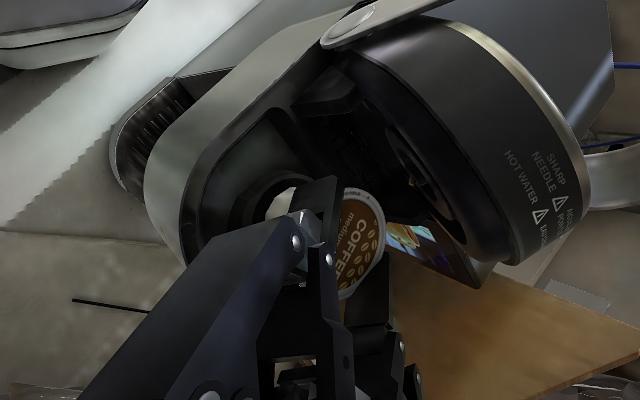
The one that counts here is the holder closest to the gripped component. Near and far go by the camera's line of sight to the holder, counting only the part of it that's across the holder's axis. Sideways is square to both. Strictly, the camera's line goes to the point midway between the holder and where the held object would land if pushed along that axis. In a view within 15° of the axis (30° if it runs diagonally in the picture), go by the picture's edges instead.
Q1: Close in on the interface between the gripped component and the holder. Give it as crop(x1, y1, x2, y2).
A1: crop(230, 140, 370, 280)
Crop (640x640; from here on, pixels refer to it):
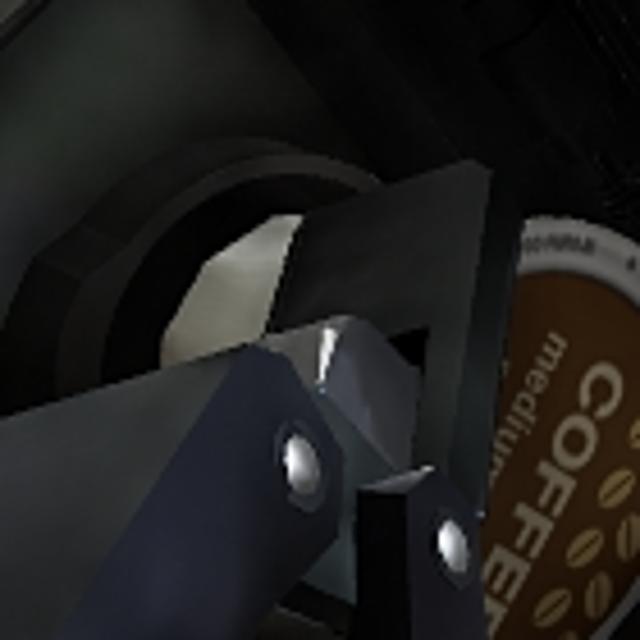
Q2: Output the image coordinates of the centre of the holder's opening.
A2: (276, 363)
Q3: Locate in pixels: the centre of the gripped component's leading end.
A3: (294, 367)
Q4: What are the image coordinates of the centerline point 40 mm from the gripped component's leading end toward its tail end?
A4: (494, 469)
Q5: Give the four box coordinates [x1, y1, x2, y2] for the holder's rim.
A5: [99, 175, 434, 543]
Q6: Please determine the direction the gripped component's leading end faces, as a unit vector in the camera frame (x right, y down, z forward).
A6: [-0.55, -0.21, 0.81]
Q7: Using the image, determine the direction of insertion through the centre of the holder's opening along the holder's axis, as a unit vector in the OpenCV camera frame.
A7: [-0.56, -0.22, 0.80]
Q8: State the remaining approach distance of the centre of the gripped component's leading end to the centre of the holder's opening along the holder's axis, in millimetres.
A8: 4.1 mm
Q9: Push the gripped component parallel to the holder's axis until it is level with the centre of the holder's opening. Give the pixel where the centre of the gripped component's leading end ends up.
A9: (276, 358)
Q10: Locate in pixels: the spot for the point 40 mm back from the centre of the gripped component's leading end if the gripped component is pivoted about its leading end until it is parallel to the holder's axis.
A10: (498, 473)
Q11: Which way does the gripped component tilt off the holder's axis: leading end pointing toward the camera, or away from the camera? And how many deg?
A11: away, 0.9 degrees
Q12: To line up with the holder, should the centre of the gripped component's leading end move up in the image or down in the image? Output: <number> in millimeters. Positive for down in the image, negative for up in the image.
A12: 0.5
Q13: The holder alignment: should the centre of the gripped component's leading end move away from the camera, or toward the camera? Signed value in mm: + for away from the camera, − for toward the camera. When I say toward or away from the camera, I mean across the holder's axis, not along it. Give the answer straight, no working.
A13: 0.2
